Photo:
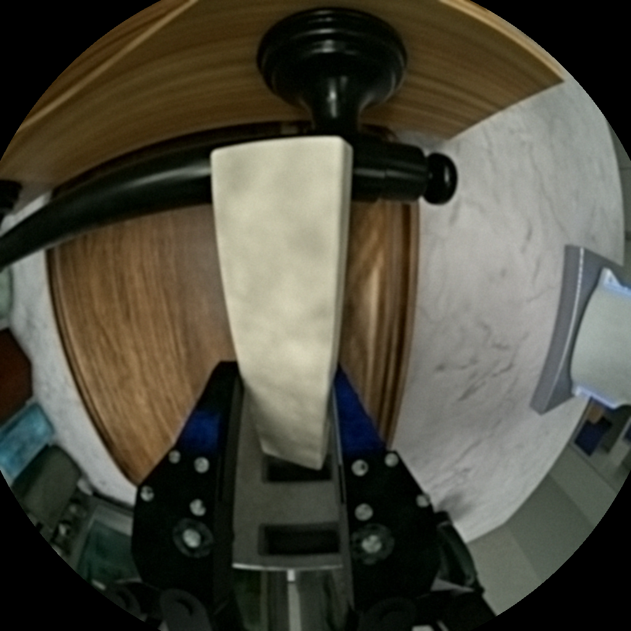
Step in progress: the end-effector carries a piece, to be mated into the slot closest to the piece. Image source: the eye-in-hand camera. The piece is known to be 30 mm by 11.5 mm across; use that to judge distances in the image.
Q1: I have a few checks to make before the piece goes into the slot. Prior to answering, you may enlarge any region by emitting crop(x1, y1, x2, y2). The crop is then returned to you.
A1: crop(130, 190, 470, 530)
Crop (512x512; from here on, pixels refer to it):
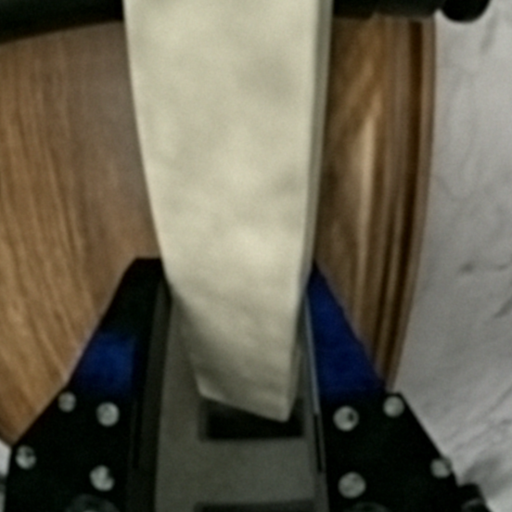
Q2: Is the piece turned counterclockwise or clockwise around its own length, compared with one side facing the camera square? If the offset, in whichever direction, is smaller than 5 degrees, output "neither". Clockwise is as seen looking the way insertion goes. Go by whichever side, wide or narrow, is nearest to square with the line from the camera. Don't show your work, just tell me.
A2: clockwise
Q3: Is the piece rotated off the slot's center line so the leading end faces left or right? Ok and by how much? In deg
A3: 0 degrees
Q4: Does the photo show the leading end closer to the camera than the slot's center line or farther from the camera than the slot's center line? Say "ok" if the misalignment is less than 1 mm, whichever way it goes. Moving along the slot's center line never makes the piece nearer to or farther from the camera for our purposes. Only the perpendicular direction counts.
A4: farther
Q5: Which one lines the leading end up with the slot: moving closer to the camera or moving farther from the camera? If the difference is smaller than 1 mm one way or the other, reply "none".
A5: closer
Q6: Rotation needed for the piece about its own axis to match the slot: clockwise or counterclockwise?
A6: counterclockwise
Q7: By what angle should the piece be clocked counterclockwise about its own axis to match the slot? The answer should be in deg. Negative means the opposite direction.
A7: 22
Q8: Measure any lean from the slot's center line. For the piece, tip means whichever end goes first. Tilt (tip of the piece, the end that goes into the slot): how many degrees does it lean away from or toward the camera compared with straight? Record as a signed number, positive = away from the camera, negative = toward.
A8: 4°
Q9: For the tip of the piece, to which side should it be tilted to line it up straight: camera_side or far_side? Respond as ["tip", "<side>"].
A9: ["tip", "camera_side"]
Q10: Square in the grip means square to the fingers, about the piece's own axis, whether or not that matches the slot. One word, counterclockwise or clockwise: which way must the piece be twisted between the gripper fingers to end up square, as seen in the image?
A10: counterclockwise
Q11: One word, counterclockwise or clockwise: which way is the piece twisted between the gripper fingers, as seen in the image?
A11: clockwise
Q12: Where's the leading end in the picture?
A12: [247, 395]
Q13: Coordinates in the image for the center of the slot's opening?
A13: [254, 420]
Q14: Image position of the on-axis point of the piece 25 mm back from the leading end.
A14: [243, 357]
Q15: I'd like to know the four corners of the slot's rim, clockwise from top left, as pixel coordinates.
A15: [206, 403], [300, 400], [305, 436], [204, 438]
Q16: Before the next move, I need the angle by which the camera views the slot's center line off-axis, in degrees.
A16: 26
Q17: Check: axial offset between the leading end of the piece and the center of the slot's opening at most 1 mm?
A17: no
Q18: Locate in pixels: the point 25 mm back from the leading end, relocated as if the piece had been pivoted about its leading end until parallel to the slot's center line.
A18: [242, 352]
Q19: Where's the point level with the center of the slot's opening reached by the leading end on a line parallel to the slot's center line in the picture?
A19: [248, 405]
